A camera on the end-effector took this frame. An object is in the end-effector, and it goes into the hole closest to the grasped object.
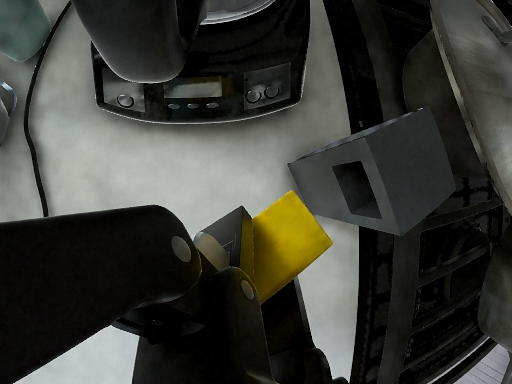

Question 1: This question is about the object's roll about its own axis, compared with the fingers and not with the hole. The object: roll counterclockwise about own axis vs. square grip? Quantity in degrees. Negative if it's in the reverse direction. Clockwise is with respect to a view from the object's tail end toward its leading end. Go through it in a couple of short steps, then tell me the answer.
Across its leading end, its midline runs from (284, 196) to (321, 245)
Square in the fingers, that would run from (290, 196) to (315, 243)
So it's rolled about 27° counterclockwise
So: 27

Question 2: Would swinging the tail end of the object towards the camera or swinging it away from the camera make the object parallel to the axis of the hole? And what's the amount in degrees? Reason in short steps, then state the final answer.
If it were straight, the object would be seen about 75° from end-on
It's seen about 71° from end-on
Its tail end leans 75 - 71 = 4° towards the camera, so its leading end points away from the camera
So: 4° away

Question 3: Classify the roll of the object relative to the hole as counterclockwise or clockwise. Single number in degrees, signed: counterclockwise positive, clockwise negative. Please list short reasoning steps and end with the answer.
Across its leading end, its midline runs from (284, 196) to (321, 245)
Matched to the hole, that would run from (287, 195) to (318, 244)
So it's rolled about 14° counterclockwise
So: 14

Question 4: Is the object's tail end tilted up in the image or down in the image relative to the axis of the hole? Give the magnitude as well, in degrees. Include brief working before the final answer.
Leading end at (303, 221)
20 mm back along its center line: (267, 250)
If it were straight, that would be at (262, 242)
The difference has a component of 8.8 px down in the image
At about 2.41 px/mm, that's 8.8 / 2.41 = 3.7 mm
Its tail end leans asin(3.7 / 20) = 11° that way, so its leading end points up in the image
So: 11° down
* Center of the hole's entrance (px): (355, 190)
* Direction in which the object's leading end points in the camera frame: [0.79, -0.57, 0.25]
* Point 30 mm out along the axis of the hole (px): (301, 220)
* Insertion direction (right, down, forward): [0.89, -0.43, 0.13]
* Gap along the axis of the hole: 29.1 mm
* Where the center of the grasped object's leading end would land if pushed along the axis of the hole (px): (356, 191)
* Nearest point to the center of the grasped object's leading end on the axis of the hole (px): (303, 220)
